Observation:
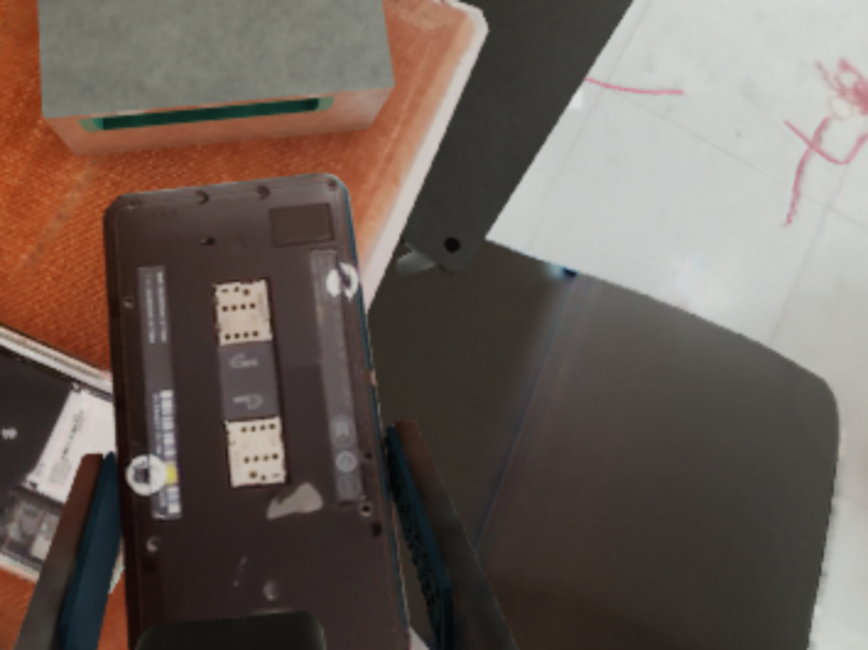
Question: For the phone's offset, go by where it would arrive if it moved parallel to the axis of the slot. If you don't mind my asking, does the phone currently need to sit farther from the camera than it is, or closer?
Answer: farther

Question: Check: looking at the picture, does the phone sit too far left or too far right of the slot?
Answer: Too far right

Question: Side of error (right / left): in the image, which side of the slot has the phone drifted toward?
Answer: Right
